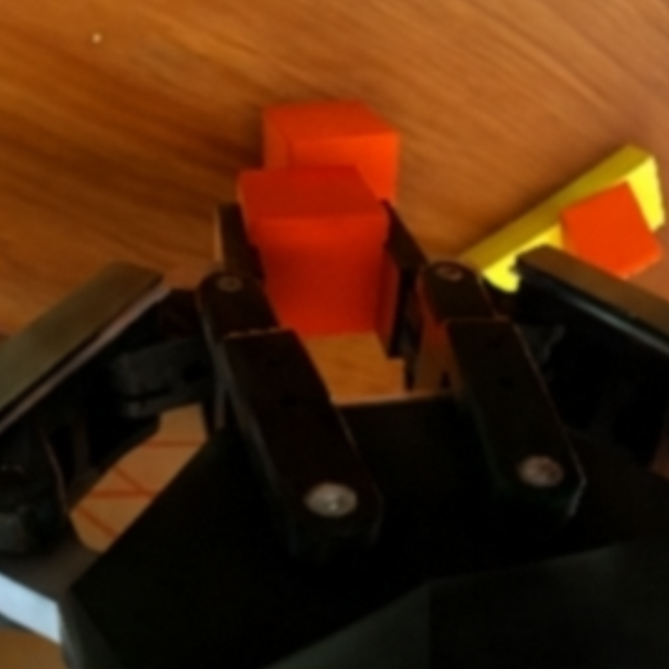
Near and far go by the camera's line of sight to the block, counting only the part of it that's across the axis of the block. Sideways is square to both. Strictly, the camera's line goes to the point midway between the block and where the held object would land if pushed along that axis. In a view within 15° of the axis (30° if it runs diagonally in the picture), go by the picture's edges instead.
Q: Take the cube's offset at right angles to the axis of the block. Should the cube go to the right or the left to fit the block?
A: It should go to the right.
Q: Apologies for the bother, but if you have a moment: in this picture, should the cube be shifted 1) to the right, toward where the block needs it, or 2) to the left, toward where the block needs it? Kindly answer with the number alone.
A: 1
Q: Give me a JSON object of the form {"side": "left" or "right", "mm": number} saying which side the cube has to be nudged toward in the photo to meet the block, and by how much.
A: {"side": "right", "mm": 13.8}
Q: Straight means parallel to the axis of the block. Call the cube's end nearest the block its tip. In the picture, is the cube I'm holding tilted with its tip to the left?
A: No
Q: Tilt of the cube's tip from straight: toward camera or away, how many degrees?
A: Away, 5°
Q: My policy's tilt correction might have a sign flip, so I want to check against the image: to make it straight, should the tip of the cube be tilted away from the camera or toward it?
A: The tip should be tilted toward the camera.
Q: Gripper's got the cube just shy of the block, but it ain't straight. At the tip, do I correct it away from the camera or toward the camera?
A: Toward
